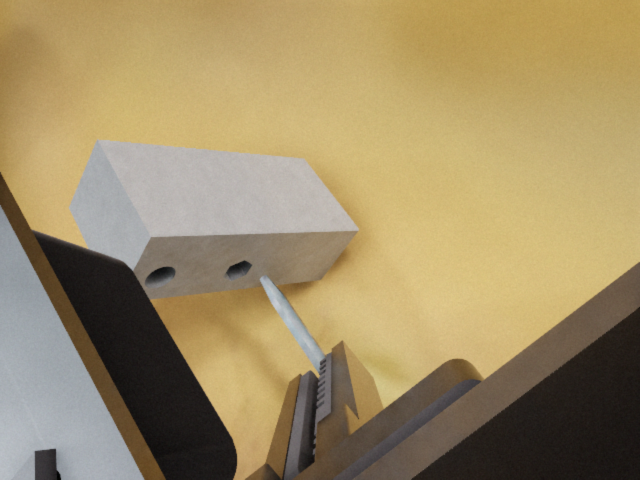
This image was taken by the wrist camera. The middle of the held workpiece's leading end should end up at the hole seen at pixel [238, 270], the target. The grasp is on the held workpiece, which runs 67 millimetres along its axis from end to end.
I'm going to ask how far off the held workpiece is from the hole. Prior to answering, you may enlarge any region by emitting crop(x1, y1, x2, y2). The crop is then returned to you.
crop(200, 220, 350, 370)
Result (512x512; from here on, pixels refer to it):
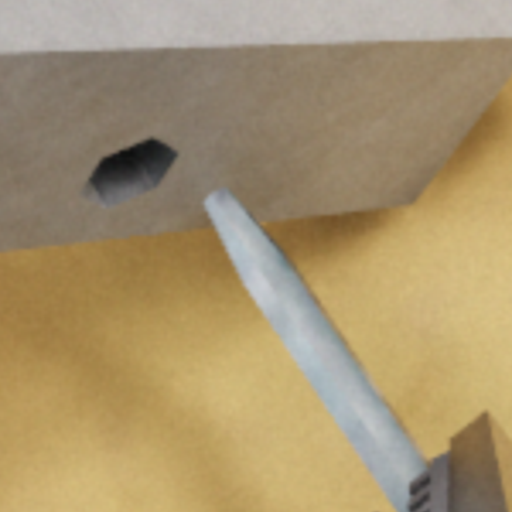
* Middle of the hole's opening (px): (129, 173)
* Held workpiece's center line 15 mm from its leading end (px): (316, 343)
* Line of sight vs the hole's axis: 61°
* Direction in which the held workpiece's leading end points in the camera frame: [-0.55, -0.74, 0.39]
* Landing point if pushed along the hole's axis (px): (207, 182)

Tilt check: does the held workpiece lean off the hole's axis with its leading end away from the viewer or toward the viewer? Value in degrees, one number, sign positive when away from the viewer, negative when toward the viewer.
-5

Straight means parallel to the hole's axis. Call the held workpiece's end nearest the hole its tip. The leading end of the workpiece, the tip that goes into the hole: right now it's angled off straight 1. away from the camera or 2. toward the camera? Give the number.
2

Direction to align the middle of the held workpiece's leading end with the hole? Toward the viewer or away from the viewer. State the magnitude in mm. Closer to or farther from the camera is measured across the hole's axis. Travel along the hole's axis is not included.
8.0 mm toward

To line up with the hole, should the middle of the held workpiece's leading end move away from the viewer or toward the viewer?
Toward

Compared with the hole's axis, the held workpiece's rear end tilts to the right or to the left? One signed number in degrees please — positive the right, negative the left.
1
